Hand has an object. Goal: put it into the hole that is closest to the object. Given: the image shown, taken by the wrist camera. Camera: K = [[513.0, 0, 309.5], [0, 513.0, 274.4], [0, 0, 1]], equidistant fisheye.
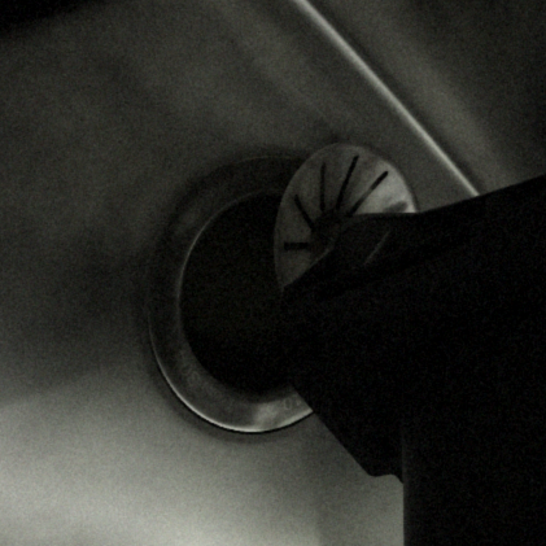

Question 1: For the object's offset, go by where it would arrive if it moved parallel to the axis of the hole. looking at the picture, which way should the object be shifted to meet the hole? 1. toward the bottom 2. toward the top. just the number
1
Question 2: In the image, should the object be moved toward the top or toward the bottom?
Bottom
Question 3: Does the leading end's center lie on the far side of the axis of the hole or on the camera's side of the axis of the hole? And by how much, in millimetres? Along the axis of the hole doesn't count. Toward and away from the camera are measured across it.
17.4 mm to the far side
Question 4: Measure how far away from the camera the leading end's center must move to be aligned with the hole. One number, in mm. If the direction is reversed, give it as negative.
-17.4
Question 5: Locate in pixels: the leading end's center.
[333, 243]
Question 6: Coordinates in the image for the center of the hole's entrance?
[280, 298]
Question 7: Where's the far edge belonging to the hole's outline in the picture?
[378, 305]
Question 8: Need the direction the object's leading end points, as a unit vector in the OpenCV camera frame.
[-0.65, -0.08, 0.76]
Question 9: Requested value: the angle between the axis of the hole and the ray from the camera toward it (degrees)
37.1
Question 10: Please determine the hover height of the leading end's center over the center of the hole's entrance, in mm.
9.0
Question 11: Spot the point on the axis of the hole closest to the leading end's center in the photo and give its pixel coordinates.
[293, 301]
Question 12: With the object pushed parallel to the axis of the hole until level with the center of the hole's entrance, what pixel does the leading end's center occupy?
[319, 242]
